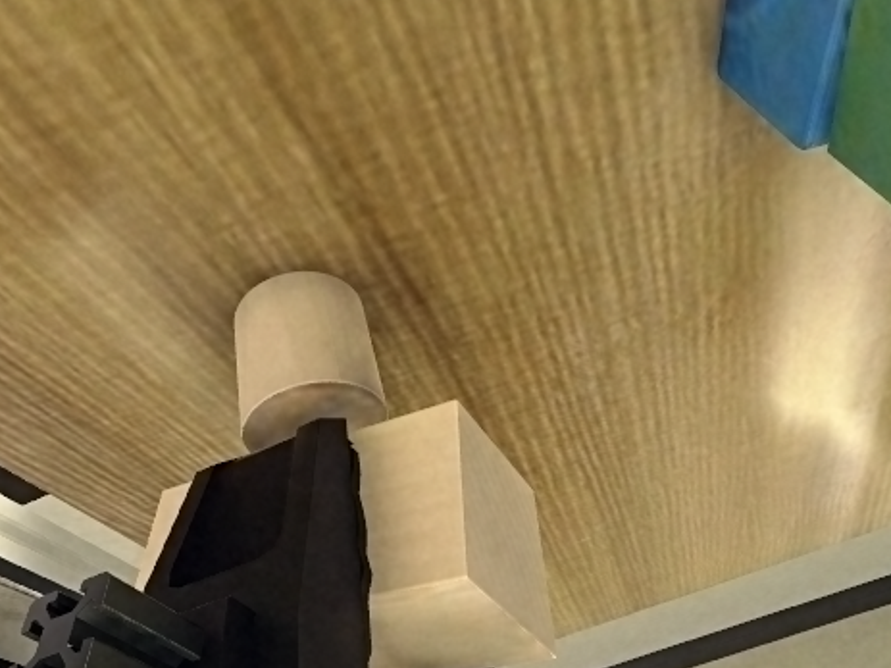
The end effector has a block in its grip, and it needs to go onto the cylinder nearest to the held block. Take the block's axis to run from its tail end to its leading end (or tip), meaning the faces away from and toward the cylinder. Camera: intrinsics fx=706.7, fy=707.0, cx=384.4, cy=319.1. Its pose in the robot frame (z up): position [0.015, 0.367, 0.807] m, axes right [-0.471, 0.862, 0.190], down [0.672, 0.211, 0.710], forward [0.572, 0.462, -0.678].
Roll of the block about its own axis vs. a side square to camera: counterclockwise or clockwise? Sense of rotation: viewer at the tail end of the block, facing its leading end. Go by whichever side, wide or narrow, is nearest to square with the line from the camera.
Counterclockwise
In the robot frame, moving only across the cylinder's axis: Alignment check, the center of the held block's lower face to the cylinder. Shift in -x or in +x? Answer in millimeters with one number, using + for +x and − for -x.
+1.5
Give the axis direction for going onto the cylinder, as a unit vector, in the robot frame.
[0.00, 0.00, -1.00]
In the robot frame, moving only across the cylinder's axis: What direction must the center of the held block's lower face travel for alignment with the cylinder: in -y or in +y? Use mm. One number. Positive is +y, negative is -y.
-2.9
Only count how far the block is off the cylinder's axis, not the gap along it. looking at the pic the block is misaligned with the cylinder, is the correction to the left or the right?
to the left
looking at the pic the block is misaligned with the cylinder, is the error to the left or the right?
to the right
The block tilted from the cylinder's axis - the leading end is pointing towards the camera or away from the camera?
Away
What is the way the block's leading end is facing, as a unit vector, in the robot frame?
[-0.09, 0.22, -0.97]
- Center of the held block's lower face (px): (343, 489)
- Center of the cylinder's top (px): (316, 429)
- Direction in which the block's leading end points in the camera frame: [0.05, -0.71, 0.71]
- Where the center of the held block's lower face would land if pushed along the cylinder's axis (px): (333, 427)
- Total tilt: 14°
